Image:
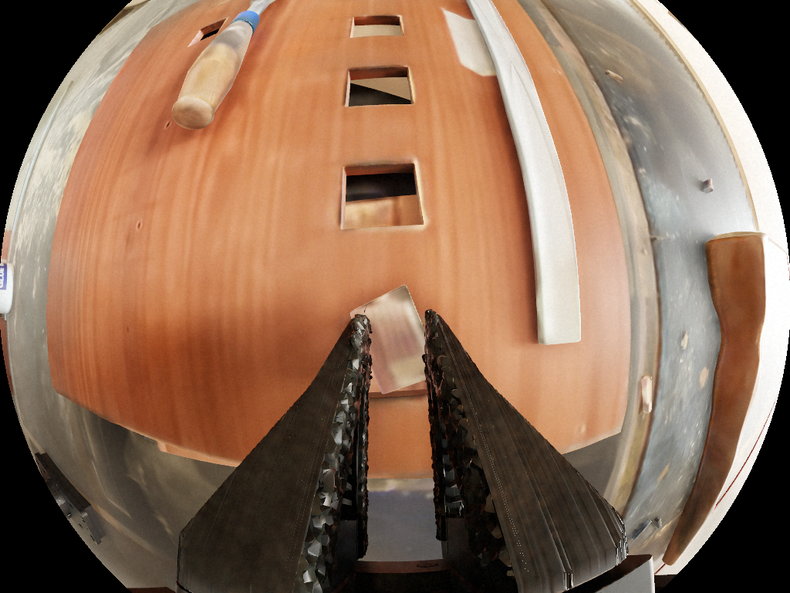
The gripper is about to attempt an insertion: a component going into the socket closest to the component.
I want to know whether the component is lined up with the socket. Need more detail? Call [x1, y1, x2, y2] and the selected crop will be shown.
[260, 250, 480, 470]
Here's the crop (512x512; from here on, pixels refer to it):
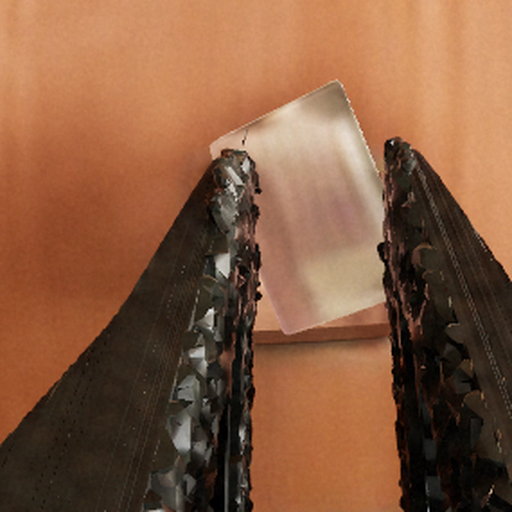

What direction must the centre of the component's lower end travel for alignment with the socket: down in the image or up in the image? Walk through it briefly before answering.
Leading end at [312, 206], socket at [294, 259]
Gap along the axis ≈ 12.4 mm
Pushed straight in, it lands at [311, 200]
Its miss has a component of 58.7 px up in the image
Scale that way ≈ 5.68 px/mm
Offset = 58.7 / 5.68 = 10.3 mm
Answer: down

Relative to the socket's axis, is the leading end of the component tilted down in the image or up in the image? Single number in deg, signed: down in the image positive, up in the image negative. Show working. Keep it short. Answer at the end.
Leading end at [312, 206]
10 mm back along its center line: [312, 222]
If it were straight, that would be at [313, 213]
The difference has a component of 9.1 px down in the image
At about 7.15 px/mm, that's 9.1 / 7.15 = 1.3 mm
Its rear end leans asin(1.3 / 10) = 7° that way, so its leading end points up in the image
Answer: -7

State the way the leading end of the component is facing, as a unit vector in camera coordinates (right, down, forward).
[0.01, -0.06, 1.00]

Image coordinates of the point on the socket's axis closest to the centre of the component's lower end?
[292, 272]
